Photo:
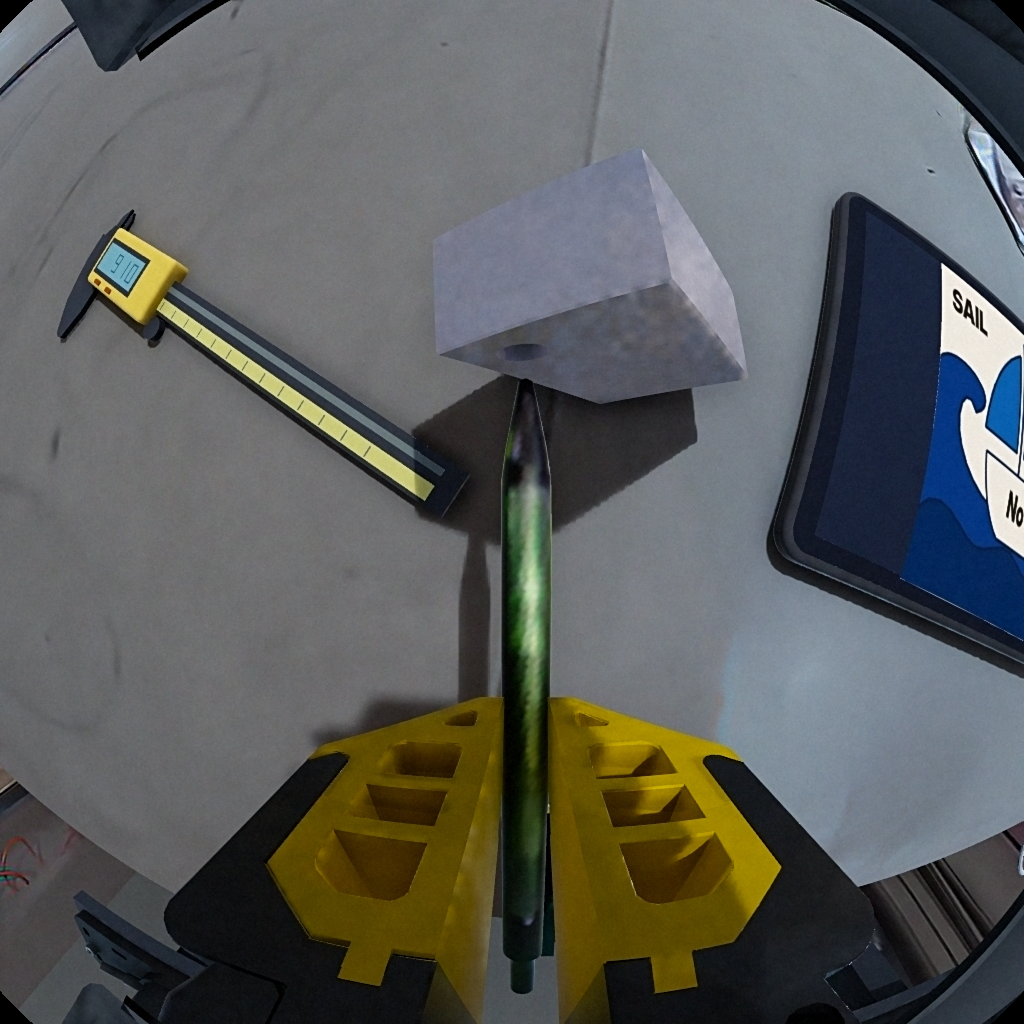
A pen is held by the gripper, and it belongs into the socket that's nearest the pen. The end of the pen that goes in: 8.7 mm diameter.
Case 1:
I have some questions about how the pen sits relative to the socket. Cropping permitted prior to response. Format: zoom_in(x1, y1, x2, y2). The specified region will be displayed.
zoom_in(340, 300, 600, 560)
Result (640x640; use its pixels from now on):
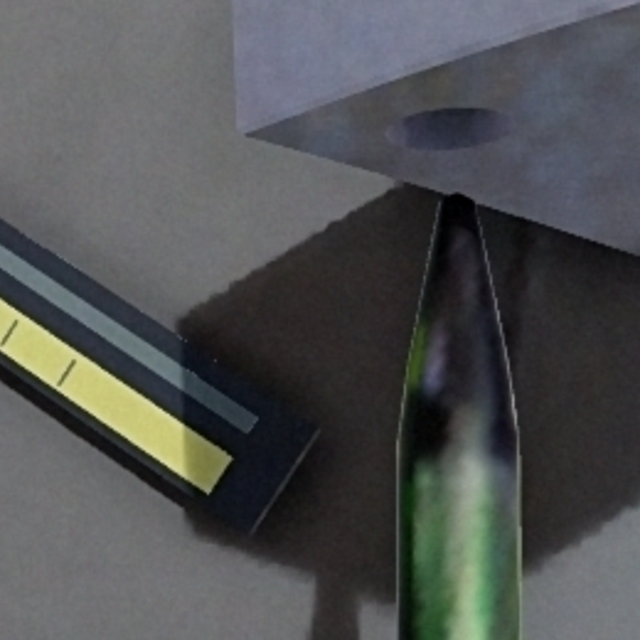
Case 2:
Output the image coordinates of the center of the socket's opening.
[450, 129]
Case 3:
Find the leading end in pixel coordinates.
[457, 190]
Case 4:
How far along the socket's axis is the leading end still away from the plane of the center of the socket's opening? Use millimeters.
5 mm
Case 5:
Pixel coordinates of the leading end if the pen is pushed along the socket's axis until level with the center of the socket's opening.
[451, 130]
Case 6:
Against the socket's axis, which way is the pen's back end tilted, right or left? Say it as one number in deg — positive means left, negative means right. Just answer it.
+4
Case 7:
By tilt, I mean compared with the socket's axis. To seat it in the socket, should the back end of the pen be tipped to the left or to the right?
right
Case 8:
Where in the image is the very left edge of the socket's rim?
[384, 135]
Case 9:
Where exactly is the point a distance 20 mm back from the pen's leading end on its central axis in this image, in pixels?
[458, 428]
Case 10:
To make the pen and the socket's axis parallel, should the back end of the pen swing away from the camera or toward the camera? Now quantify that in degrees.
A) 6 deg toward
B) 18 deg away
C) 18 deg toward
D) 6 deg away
D
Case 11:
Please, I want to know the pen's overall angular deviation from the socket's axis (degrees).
7
